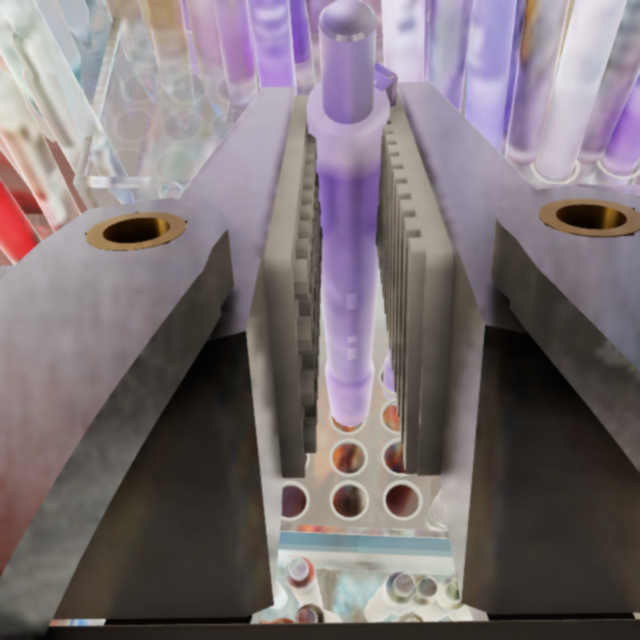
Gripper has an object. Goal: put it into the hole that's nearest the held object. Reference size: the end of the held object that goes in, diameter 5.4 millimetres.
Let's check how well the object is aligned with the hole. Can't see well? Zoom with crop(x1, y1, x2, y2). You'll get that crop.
crop(250, 350, 420, 520)
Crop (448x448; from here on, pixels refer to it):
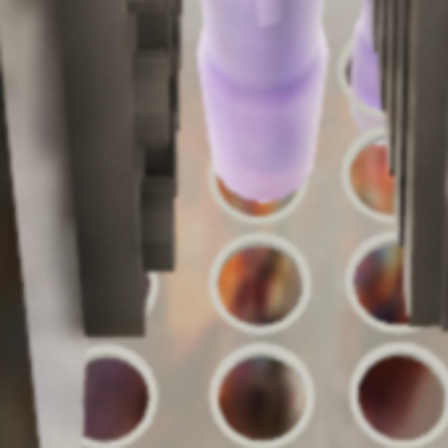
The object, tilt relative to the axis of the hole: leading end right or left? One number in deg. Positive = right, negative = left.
0.1
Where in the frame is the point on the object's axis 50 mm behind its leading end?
[262, 27]
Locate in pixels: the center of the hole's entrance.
[260, 282]
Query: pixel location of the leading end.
[263, 197]
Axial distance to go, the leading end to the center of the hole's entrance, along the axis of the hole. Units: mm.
Hard to tell when looking along the axis: about 48 to 75 mm. A look from the side would help.
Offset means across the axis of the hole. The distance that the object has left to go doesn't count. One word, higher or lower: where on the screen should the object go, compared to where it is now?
higher
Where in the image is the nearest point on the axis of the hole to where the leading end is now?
[259, 161]
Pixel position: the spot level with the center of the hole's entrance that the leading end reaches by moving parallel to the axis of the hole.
[263, 312]
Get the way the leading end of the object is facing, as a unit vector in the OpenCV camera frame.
[0.04, 0.42, 0.91]
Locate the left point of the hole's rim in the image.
[216, 283]
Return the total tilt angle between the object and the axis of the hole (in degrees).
0.1°
